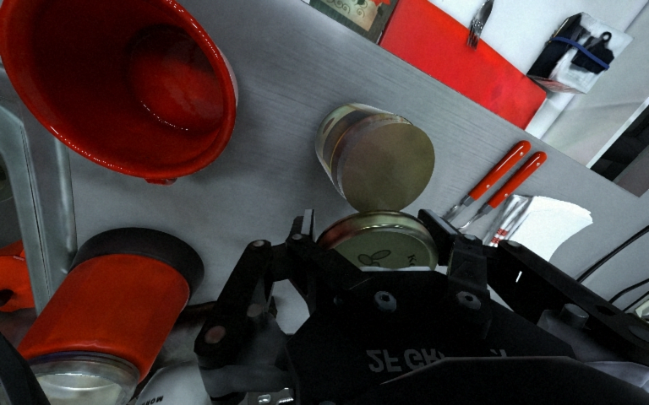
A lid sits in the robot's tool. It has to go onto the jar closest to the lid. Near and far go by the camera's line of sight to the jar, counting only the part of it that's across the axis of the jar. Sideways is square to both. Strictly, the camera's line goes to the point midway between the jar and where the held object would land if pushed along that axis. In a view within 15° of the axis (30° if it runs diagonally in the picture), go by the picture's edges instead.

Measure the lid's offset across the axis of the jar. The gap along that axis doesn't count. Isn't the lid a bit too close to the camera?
No

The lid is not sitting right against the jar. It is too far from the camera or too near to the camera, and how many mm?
Too far from the camera, by 18.5 mm.

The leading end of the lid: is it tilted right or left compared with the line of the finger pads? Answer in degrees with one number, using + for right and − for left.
0

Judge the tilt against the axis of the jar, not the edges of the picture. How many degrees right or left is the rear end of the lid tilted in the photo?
14° left.

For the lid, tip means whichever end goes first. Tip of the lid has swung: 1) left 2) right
2
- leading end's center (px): (371, 254)
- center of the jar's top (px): (389, 174)
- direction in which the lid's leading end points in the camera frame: [-0.02, -0.61, 0.79]
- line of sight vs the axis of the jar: 36°
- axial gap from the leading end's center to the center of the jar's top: 31.0 mm
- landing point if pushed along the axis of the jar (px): (355, 226)
